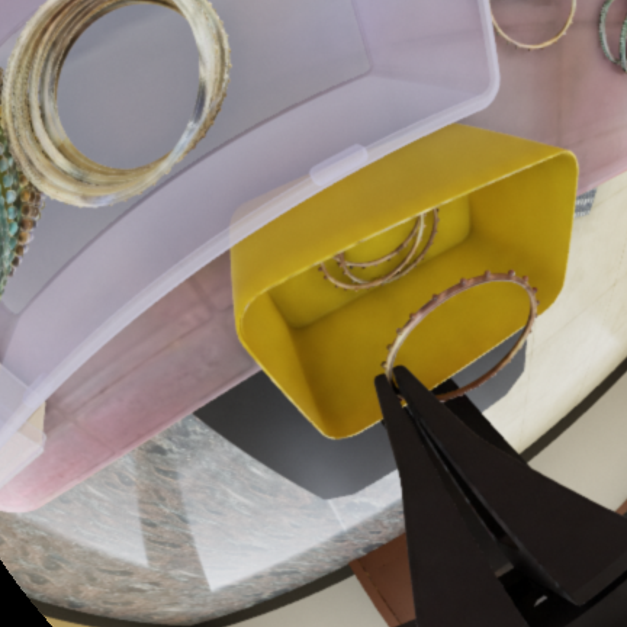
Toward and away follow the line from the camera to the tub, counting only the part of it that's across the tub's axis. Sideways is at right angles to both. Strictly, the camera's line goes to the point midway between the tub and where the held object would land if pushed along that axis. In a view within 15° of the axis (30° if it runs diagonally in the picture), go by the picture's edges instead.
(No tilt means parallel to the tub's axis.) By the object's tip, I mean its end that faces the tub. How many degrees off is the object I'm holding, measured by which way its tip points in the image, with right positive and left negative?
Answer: 6°

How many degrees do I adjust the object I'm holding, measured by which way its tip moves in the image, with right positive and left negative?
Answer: -6°

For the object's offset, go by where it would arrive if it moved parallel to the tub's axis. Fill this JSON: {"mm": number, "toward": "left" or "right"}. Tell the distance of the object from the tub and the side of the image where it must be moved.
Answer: {"mm": 6.0, "toward": "right"}

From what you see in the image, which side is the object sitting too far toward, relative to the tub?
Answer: The left
